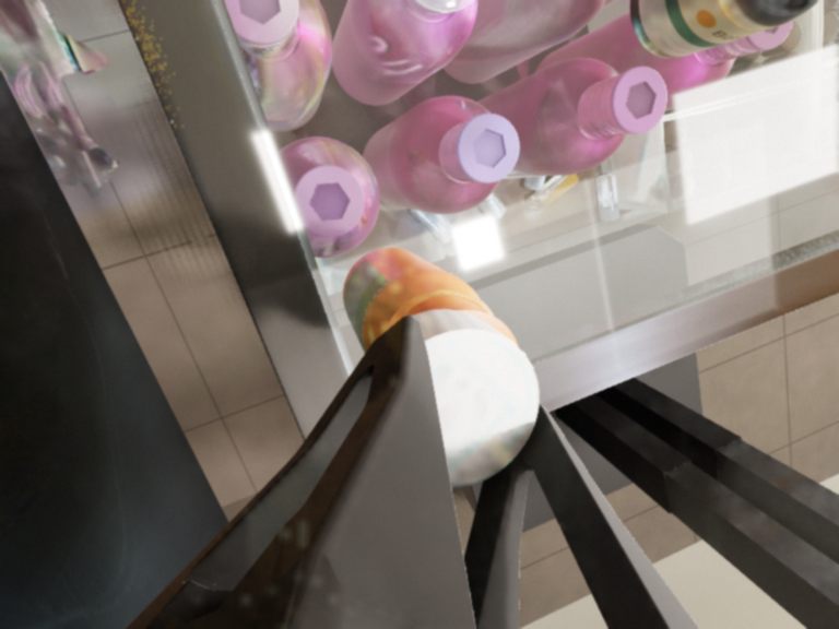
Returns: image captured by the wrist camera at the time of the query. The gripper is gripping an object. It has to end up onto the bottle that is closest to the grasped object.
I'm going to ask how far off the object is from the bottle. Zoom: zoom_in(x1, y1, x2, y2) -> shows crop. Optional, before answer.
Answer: zoom_in(200, 180, 590, 570)
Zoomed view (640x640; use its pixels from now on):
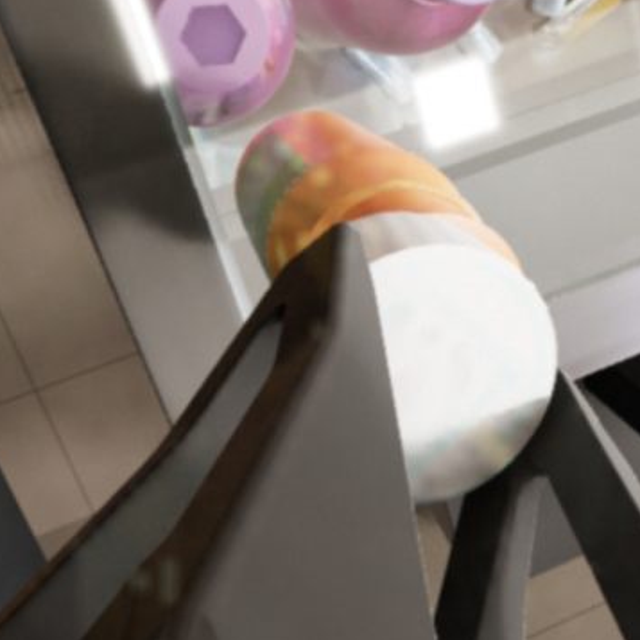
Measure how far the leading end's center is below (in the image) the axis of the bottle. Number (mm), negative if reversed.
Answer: -3.2
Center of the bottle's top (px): (430, 314)
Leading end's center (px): (388, 331)
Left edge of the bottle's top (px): (327, 324)
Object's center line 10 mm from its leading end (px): (407, 355)
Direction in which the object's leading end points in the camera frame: [-0.26, -0.25, 0.93]
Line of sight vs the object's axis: 28 degrees
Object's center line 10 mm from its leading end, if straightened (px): (406, 355)
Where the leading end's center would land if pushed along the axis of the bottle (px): (367, 304)
